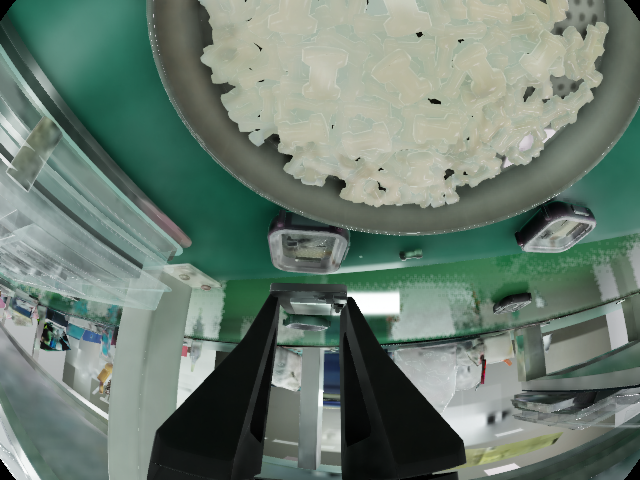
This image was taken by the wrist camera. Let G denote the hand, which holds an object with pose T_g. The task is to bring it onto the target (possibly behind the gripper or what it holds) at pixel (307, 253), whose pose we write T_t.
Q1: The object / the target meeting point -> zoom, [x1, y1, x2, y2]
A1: [220, 160, 400, 340]
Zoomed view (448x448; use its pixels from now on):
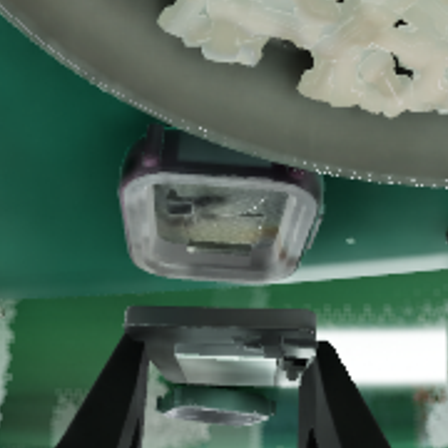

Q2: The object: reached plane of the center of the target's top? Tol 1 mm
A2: no

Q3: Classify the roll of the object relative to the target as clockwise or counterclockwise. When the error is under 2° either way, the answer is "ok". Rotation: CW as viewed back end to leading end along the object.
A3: counterclockwise

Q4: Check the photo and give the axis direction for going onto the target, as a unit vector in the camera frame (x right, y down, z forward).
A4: [0.03, -0.87, 0.49]

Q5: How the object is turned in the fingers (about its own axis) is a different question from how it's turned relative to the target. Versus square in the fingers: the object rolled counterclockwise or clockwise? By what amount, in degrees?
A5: counterclockwise, 10°

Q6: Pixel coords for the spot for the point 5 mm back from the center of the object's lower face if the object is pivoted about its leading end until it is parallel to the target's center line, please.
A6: [230, 371]

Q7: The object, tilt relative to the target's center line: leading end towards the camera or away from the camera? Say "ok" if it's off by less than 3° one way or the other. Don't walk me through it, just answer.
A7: ok

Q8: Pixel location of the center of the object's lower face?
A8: [231, 343]

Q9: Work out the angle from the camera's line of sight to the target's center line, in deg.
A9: 64°

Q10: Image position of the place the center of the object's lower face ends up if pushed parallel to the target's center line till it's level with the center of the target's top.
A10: [236, 227]

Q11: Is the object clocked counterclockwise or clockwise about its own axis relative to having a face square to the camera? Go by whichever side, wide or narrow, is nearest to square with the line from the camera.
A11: counterclockwise

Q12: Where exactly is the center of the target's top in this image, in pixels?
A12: [217, 231]

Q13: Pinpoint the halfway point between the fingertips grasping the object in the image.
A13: [227, 352]

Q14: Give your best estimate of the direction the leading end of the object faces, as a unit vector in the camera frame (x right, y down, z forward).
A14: [0.05, -0.88, 0.48]
